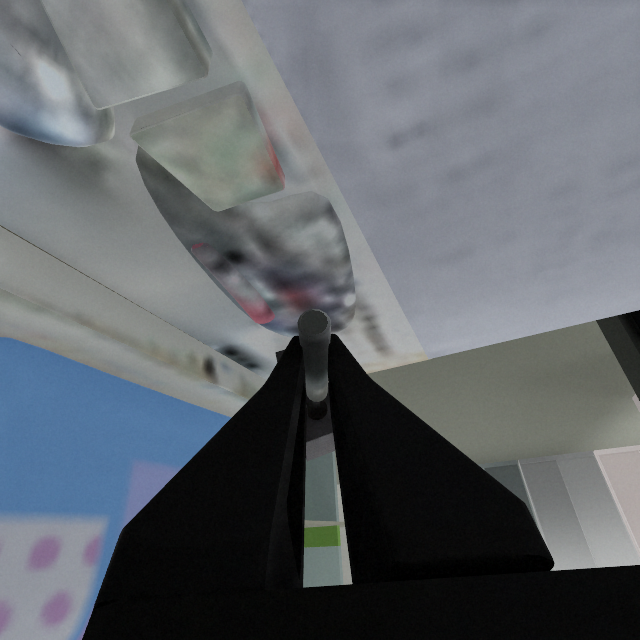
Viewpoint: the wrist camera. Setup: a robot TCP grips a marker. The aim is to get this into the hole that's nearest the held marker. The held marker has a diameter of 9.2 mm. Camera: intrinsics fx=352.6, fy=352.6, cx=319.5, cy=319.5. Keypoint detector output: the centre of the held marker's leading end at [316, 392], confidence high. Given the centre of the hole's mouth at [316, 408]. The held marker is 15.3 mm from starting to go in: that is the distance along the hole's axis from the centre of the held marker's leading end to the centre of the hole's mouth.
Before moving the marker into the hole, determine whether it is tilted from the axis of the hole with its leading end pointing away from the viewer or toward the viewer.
away

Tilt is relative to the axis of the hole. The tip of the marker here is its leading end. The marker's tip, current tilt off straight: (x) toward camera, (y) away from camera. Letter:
y

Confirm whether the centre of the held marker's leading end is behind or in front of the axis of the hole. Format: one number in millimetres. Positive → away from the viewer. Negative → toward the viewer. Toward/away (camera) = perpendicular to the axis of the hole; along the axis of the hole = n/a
2.5

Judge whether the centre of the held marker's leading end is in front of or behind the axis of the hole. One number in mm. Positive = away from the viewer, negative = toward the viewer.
2.5

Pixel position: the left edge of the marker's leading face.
[306, 392]

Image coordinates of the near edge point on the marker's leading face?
[316, 402]

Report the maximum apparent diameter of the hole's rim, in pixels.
22

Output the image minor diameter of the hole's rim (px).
22

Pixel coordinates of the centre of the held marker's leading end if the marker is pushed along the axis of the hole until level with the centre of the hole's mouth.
[316, 403]

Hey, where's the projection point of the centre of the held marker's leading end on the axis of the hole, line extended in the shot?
[316, 397]
